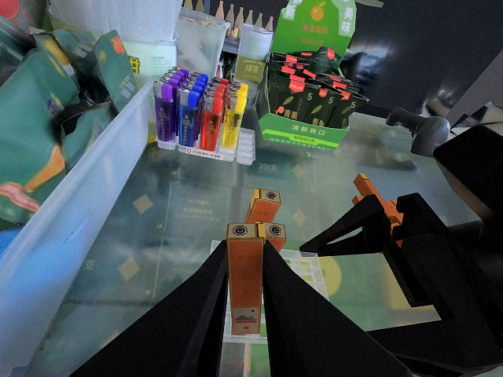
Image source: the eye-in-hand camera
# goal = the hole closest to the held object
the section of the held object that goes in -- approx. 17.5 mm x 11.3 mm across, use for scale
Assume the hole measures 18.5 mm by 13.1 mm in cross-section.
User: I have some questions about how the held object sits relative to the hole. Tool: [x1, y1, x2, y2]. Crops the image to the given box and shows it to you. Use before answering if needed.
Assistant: [210, 260, 320, 370]
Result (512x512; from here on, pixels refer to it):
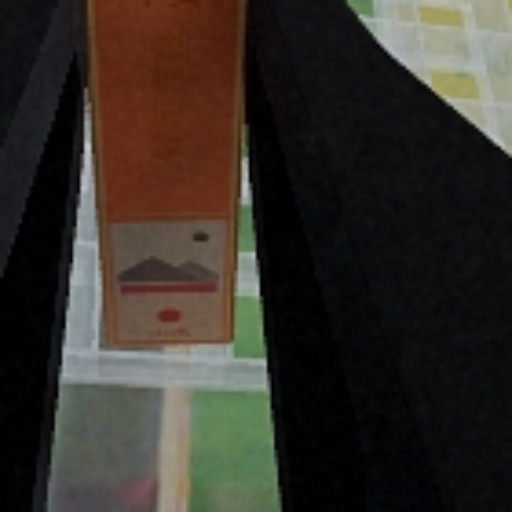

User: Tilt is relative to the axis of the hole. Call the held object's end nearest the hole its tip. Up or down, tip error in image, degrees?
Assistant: Down 11.6°

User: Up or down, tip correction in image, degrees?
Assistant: Up 11.6°

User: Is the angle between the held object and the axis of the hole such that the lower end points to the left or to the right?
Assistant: right

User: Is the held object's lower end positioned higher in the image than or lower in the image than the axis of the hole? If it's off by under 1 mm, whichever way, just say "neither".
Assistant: lower

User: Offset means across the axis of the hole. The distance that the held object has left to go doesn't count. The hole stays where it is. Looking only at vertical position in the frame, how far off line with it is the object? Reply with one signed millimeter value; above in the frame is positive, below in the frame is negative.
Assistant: -2 mm
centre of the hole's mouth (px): (163, 300)
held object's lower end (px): (169, 305)
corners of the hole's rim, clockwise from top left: (103, 246), (224, 255), (227, 356), (98, 349)
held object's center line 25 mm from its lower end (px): (168, 198)
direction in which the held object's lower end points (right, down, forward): [-0.01, 0.86, 0.51]
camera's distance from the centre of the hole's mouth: 17.6 cm
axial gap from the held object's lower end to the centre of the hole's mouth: 5 mm
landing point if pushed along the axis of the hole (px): (161, 316)
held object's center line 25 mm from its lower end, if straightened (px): (213, 241)
